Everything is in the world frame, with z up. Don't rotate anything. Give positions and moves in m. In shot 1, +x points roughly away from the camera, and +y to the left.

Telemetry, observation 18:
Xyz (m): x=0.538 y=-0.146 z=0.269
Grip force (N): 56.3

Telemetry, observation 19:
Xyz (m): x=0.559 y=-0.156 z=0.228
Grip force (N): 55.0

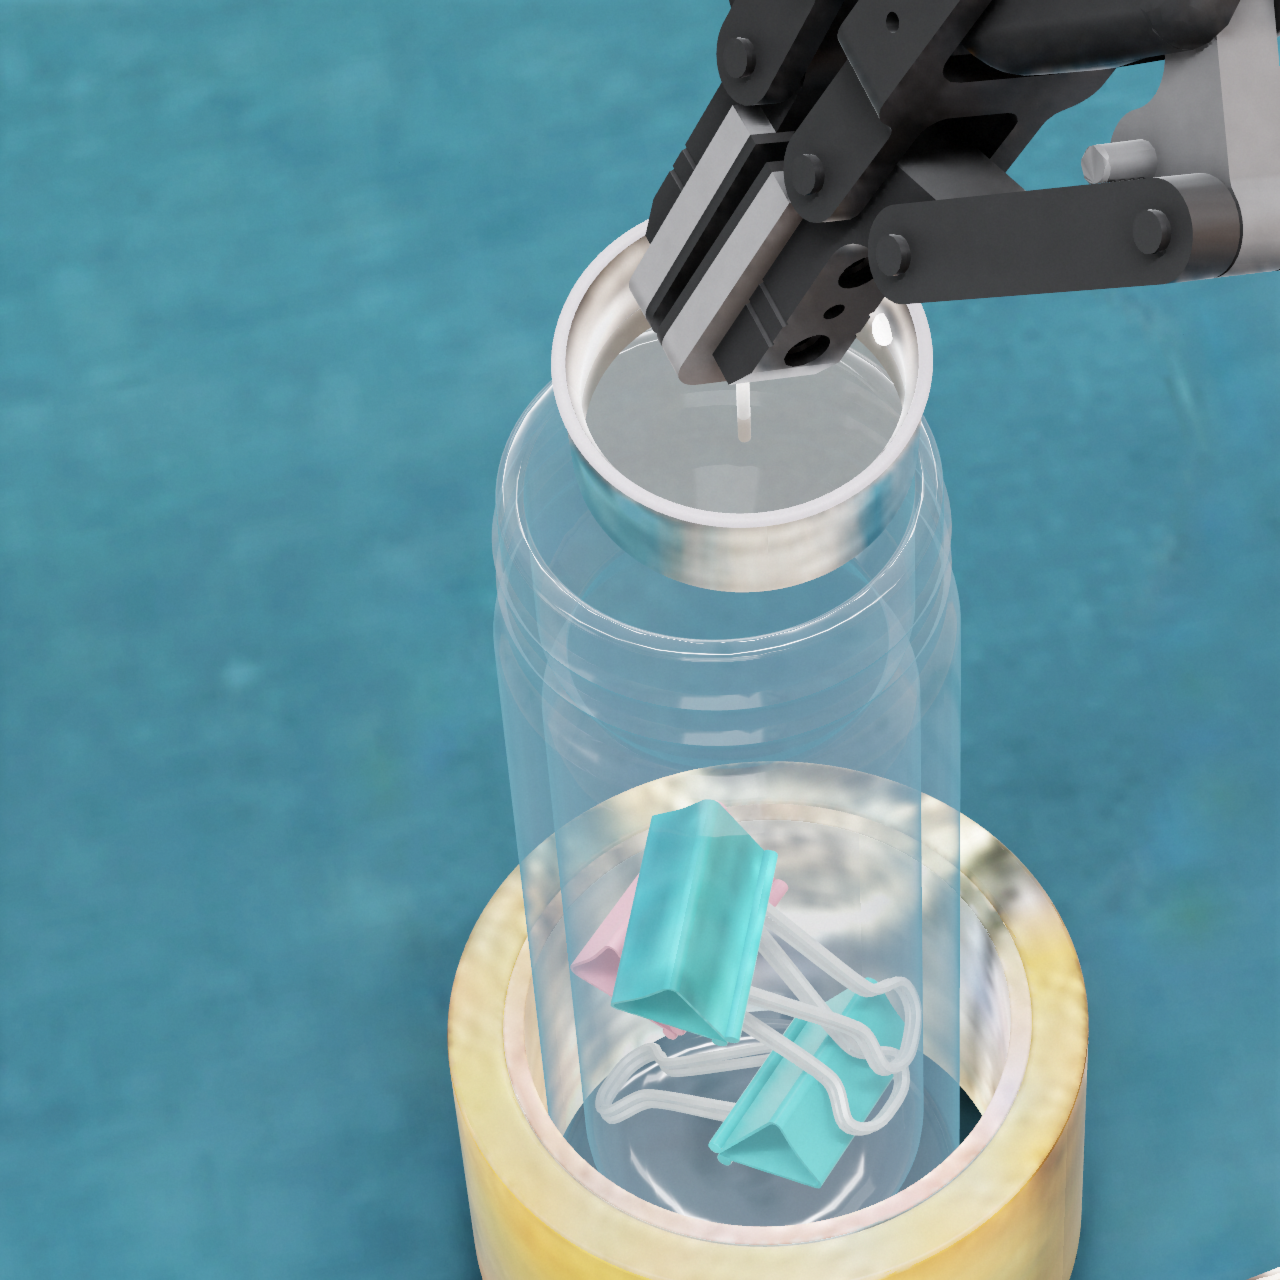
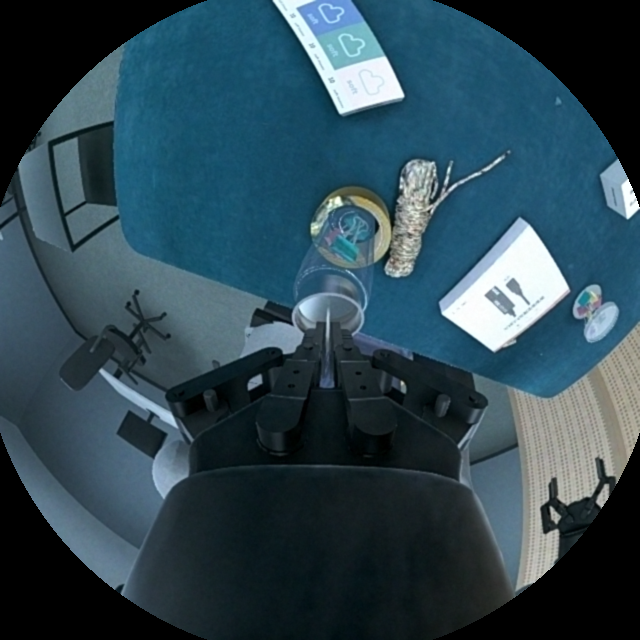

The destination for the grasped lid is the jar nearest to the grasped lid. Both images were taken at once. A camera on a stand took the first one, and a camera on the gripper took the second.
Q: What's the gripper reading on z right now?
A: 0.228 m

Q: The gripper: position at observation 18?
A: x=0.538 y=-0.146 z=0.269

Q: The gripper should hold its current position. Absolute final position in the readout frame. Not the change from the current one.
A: x=0.559 y=-0.156 z=0.228
